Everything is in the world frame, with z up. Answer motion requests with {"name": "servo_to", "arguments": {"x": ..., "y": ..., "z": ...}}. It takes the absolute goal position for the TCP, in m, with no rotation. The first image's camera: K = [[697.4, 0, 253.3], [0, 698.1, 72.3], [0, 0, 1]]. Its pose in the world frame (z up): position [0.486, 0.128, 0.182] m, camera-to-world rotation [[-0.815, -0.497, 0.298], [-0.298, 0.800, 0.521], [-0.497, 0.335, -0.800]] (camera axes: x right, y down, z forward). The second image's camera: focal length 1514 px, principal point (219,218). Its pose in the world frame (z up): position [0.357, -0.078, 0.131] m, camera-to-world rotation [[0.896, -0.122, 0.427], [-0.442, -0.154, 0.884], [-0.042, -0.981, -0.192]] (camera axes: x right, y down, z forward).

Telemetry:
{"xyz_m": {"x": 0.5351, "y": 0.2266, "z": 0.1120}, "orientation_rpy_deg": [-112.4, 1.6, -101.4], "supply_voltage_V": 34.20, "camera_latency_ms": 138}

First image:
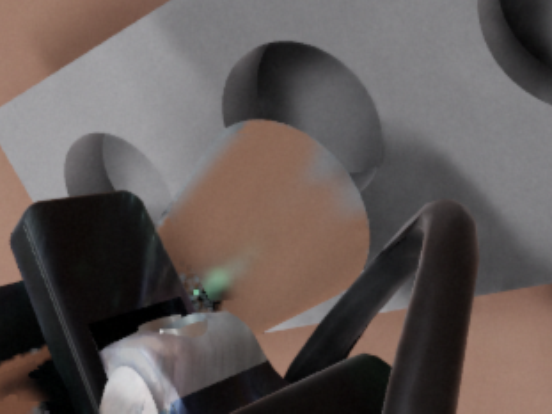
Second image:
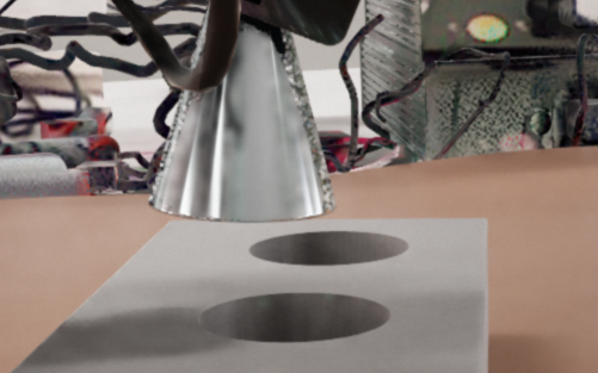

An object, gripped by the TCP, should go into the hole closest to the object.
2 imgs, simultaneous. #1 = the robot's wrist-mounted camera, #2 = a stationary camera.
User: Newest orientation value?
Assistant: [-112.4, 1.6, -101.4]

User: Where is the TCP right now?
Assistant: {"x": 0.5351, "y": 0.2266, "z": 0.1120}

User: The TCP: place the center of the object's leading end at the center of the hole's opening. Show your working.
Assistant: Now at {"x": 0.5351, "y": 0.2266, "z": 0.1120}
Move by {"x": 0.0111, "y": -0.0030, "z": -0.0277}
x: 0.5351 + 0.0111 = 0.5462
y: 0.2266 - 0.0030 = 0.2236
z: 0.1120 - 0.0277 = 0.0843
=> {"name": "servo_to", "arguments": {"x": 0.5462, "y": 0.2236, "z": 0.0843}}
